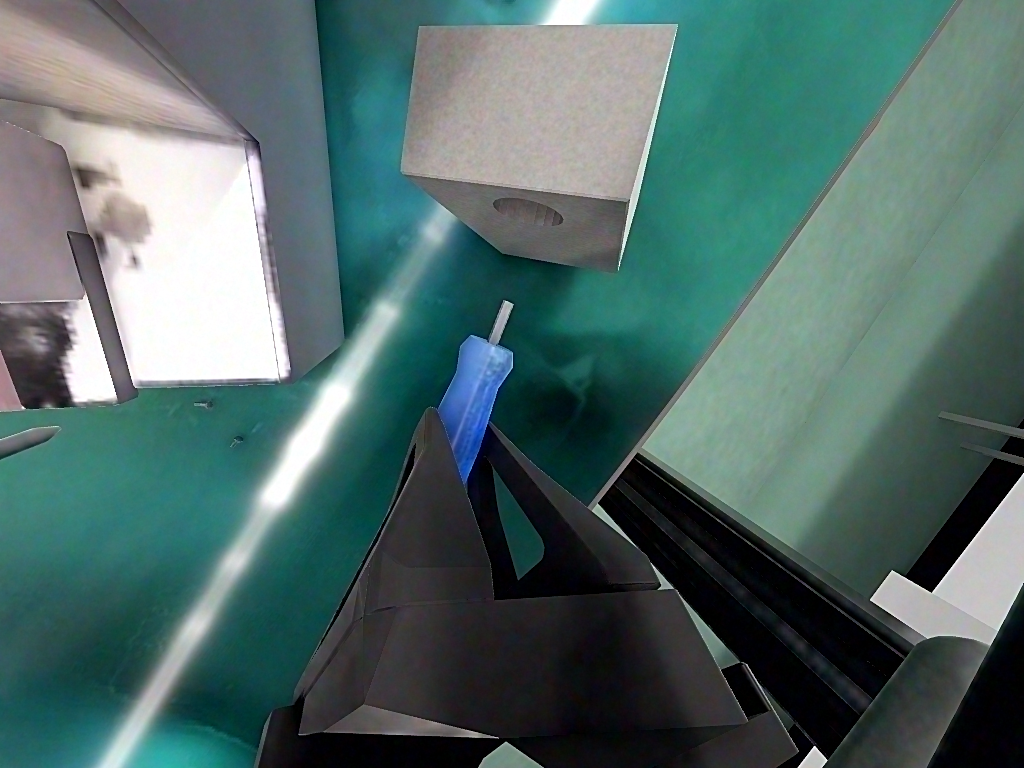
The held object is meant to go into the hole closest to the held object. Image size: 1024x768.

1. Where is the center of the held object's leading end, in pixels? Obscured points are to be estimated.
(508, 302)
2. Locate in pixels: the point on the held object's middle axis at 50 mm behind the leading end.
(459, 426)
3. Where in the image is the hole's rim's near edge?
(530, 200)
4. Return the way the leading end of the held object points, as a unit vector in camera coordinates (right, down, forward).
[0.38, -0.91, -0.18]
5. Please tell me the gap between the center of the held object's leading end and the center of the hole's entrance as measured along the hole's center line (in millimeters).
29.6 mm
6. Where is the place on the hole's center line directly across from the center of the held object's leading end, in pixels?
(509, 302)
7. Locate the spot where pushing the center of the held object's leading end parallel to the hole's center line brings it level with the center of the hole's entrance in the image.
(527, 213)
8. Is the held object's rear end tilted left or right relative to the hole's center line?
left
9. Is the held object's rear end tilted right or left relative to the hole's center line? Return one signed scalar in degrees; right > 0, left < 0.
-10
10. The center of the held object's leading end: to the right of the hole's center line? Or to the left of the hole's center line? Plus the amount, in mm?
left, 0.2 mm
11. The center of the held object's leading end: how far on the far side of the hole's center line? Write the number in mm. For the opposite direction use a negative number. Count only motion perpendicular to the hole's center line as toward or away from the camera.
0.6
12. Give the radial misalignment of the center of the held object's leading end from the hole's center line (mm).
0.6 mm
